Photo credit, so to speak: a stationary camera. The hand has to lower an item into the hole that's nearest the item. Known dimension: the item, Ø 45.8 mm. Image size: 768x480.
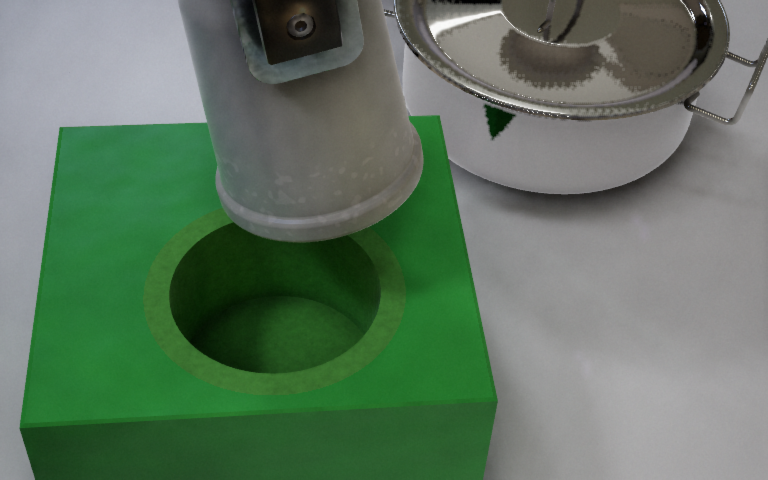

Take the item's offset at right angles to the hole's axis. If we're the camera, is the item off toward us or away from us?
away from us
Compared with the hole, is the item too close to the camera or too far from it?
Too far
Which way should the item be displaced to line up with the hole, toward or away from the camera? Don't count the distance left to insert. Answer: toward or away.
toward
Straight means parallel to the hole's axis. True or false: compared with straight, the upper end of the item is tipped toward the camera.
False
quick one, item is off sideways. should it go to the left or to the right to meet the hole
to the left
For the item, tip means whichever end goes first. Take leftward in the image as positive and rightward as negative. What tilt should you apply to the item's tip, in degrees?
11°
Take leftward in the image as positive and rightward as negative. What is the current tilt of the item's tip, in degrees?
-11°
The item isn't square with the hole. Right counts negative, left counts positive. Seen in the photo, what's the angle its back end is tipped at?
11°
